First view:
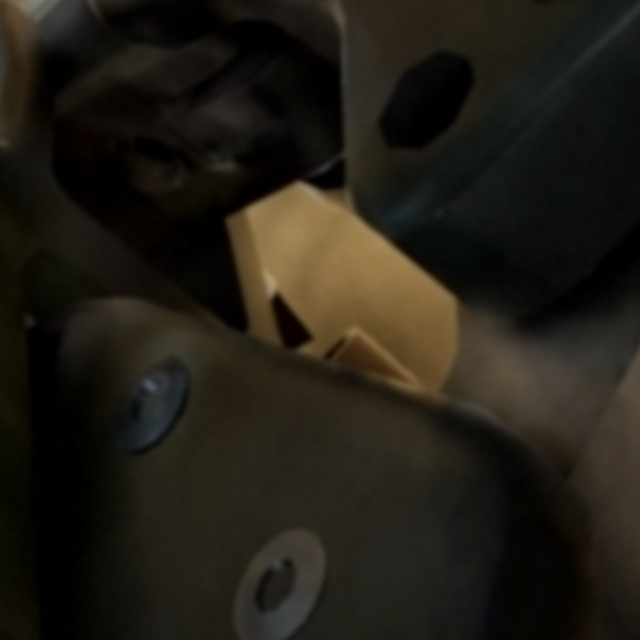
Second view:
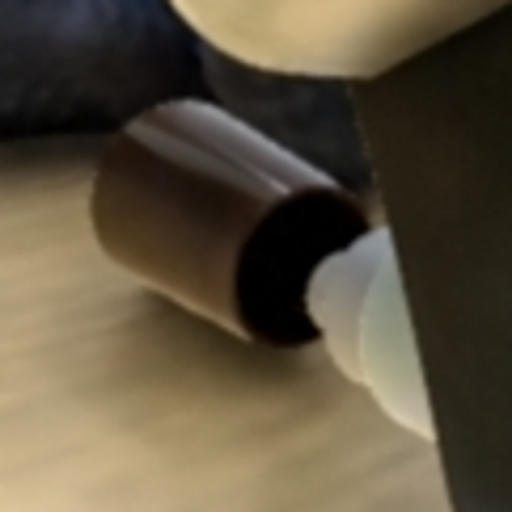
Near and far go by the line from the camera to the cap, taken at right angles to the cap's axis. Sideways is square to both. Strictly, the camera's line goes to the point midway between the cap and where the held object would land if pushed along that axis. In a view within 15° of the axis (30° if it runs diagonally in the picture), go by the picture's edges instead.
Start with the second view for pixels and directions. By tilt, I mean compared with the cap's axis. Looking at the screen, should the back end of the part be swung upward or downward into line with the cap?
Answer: downward
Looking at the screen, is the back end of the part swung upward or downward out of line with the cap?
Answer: upward
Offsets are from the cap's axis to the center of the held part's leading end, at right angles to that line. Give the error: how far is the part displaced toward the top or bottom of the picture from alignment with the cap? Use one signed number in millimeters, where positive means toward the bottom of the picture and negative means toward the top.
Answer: +1.6 mm
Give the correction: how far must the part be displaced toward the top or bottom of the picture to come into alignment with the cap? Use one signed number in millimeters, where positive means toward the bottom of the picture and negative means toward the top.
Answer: -1.6 mm
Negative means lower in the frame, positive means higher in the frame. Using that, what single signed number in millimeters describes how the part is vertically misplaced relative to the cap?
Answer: -1.6 mm
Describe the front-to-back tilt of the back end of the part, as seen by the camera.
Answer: Leaning toward the camera
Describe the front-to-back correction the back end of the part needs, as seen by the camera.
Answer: Leaning away from the camera
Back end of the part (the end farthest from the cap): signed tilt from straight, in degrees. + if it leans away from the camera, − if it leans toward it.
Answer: -11°
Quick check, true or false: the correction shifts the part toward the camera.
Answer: False
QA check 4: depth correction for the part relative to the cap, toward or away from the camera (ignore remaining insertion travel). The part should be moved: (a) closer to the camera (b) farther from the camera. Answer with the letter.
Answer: b
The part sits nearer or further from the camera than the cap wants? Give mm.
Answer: Nearer, 1.4 mm.
